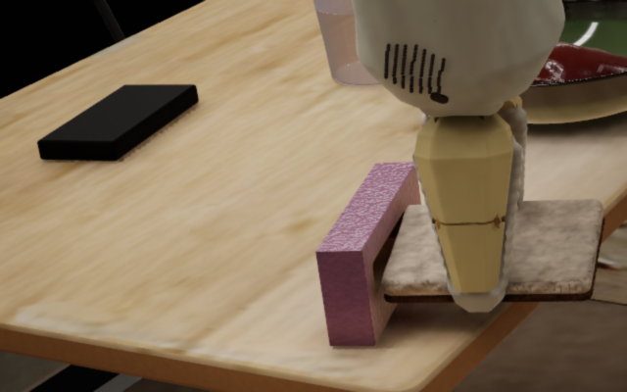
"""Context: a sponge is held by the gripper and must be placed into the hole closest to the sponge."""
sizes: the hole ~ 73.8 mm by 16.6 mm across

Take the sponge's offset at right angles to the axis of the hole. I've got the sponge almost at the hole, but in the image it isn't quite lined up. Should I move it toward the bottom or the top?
top

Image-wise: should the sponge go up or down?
Up

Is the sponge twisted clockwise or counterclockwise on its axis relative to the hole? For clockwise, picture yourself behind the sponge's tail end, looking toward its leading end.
counterclockwise

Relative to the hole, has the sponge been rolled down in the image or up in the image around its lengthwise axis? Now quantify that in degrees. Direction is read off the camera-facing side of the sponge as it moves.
12° down

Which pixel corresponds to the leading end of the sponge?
(393, 252)

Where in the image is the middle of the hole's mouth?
(391, 249)

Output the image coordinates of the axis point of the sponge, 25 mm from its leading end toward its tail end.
(440, 251)

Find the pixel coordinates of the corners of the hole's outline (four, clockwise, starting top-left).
(405, 208), (408, 236), (376, 294), (371, 264)

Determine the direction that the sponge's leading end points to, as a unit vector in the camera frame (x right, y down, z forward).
[-0.95, 0.03, 0.30]

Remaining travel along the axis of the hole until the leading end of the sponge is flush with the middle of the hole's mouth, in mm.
1.8 mm

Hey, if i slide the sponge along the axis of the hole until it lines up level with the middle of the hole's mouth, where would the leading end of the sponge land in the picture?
(390, 252)
